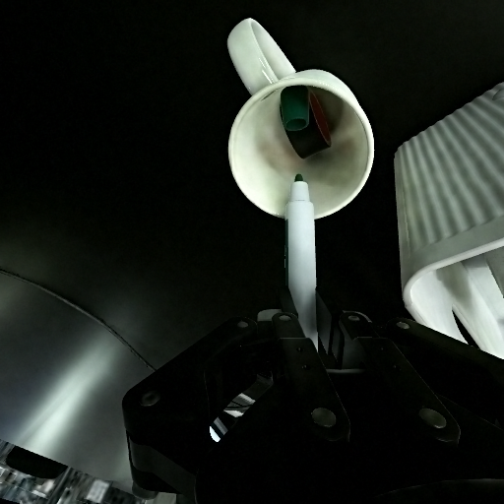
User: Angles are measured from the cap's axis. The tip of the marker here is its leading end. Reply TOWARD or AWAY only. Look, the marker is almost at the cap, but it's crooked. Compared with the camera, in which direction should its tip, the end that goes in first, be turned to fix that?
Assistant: TOWARD

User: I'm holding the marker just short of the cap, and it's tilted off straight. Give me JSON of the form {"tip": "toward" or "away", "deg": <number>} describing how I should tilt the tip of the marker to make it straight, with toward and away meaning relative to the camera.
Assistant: {"tip": "toward", "deg": 5}

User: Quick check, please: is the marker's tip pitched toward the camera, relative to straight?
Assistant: No
